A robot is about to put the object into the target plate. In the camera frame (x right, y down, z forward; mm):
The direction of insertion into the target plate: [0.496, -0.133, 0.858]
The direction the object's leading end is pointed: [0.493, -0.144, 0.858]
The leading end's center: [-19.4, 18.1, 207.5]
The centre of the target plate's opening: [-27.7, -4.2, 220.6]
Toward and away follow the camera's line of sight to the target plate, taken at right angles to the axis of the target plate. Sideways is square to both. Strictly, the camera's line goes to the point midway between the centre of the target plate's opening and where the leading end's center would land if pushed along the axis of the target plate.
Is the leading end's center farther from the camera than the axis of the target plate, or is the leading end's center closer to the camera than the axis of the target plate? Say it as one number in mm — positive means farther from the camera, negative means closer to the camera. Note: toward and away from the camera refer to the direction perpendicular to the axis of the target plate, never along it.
-9
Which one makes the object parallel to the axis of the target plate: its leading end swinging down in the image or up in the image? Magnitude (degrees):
Down, 1°
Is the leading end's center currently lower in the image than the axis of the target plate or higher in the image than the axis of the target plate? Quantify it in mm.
Lower, 24 mm
